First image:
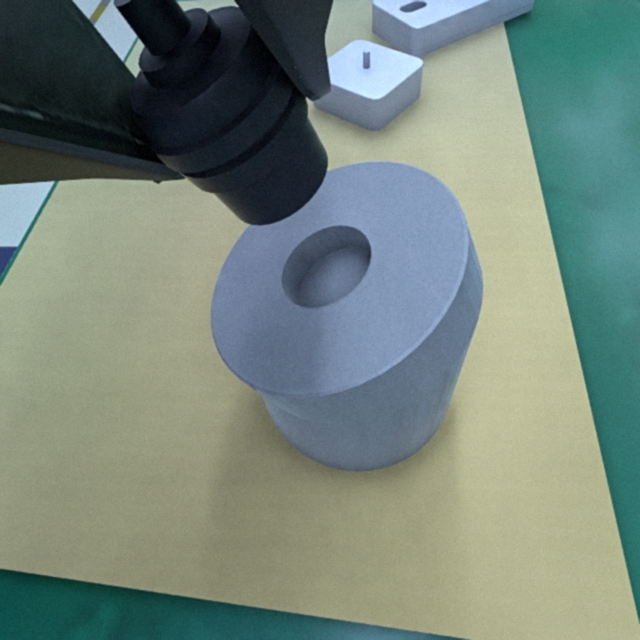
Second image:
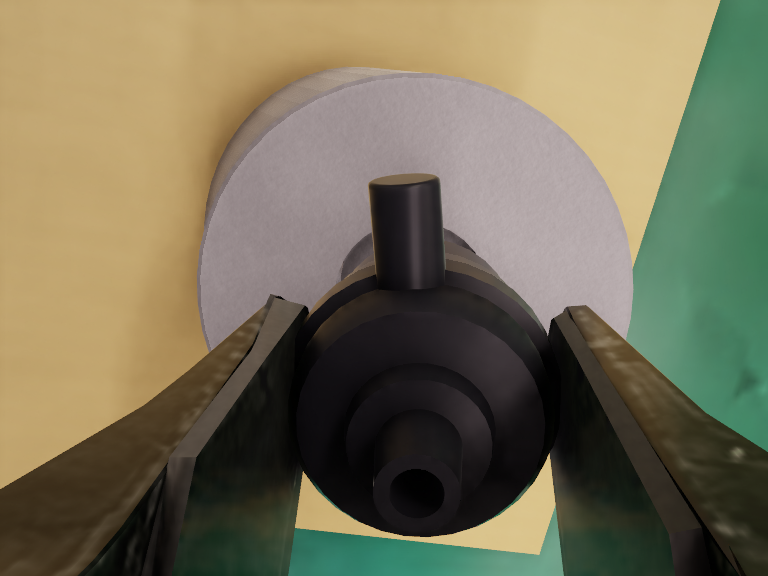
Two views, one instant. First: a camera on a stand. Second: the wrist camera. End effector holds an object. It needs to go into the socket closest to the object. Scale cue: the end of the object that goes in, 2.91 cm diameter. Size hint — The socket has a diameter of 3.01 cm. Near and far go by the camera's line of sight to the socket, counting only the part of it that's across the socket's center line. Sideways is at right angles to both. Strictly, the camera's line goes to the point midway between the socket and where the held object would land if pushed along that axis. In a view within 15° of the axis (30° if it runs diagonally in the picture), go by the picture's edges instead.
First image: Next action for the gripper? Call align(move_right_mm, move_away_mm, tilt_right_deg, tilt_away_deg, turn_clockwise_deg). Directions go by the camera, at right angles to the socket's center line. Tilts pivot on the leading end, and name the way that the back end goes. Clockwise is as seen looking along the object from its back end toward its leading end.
align(-3.6, -2.7, 1, 3, 0)
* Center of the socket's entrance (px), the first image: (324, 264)
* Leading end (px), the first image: (278, 179)
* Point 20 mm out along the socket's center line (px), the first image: (293, 223)
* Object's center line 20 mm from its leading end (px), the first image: (233, 120)
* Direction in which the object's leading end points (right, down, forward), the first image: [0.43, 0.43, 0.79]
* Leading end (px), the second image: (424, 326)
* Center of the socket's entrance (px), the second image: (411, 297)
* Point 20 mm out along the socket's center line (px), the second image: (409, 326)
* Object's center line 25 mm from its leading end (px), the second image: (421, 391)
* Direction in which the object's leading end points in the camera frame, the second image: [0.06, -0.30, 0.95]
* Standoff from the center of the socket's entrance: 31.9 mm
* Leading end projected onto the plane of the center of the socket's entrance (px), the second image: (425, 279)
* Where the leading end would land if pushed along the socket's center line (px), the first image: (330, 252)
